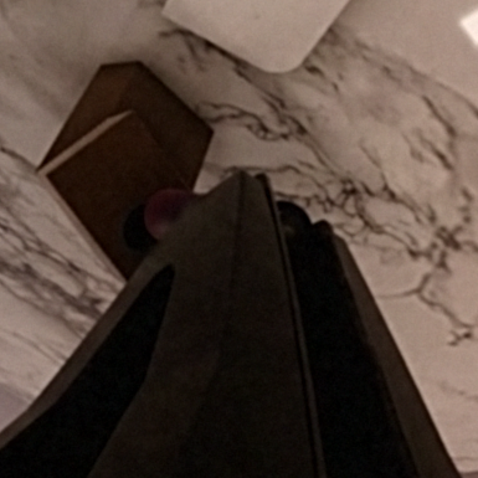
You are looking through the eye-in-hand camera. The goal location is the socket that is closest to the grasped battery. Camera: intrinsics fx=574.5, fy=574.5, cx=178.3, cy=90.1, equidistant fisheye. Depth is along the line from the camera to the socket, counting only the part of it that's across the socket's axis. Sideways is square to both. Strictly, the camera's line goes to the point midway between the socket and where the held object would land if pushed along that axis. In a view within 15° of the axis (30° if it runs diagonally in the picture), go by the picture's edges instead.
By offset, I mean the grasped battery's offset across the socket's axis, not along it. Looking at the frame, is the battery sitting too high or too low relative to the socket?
Too high

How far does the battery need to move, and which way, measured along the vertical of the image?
4.1 mm toward the bottom

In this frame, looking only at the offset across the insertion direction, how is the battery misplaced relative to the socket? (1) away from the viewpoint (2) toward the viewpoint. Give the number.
2

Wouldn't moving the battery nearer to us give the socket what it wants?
No

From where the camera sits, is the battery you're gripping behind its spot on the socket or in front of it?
In front
